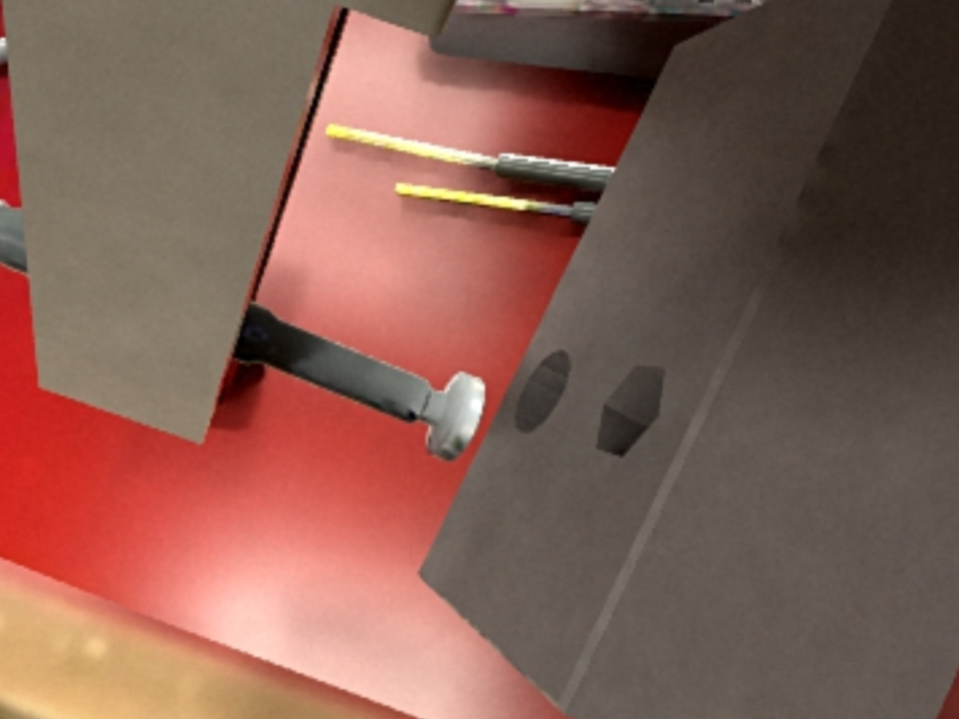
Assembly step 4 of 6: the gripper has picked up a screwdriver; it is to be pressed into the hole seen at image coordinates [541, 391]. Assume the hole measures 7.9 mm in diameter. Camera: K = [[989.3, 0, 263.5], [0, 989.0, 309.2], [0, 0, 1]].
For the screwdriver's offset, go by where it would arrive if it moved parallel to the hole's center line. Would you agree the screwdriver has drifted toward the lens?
Yes
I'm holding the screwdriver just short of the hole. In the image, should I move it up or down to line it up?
up
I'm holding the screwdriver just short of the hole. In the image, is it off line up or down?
down
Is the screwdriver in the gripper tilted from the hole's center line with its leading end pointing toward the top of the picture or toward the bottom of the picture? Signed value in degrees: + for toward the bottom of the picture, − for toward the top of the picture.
-5
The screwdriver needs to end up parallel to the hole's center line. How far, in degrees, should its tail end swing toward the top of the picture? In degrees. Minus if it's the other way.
5
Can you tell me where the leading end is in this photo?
(468, 422)
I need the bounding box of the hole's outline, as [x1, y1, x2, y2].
[515, 349, 570, 433]
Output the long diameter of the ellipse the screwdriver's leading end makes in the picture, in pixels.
87 px
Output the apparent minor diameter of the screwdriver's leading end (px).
26 px
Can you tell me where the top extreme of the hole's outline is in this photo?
(563, 349)
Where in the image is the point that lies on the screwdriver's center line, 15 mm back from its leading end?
(297, 352)
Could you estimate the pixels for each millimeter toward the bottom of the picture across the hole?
11.9
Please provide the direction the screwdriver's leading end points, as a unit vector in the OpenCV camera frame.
[0.92, 0.38, 0.07]
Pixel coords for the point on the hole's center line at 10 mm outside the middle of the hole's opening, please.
(439, 337)
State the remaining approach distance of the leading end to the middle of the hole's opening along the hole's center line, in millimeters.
5.5 mm
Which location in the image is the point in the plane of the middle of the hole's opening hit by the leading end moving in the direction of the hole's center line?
(526, 451)
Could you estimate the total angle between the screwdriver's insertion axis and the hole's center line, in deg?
6 degrees
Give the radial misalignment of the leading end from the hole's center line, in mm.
5.8 mm
